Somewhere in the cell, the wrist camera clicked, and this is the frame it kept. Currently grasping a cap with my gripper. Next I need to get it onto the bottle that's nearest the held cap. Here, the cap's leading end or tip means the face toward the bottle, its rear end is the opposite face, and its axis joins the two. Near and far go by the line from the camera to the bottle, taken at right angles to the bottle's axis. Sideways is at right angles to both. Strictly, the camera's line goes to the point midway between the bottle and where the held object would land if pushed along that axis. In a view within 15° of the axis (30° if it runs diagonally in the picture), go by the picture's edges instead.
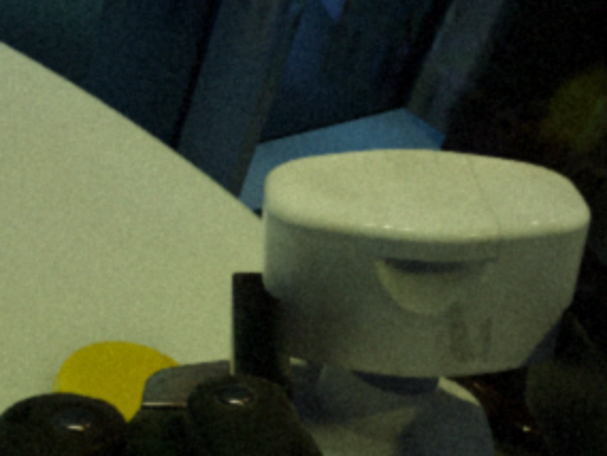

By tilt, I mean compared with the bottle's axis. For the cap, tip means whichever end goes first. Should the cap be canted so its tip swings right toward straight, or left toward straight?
Left

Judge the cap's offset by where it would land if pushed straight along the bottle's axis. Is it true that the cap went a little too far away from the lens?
No

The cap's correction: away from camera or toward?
Away from the camera.

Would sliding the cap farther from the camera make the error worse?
No
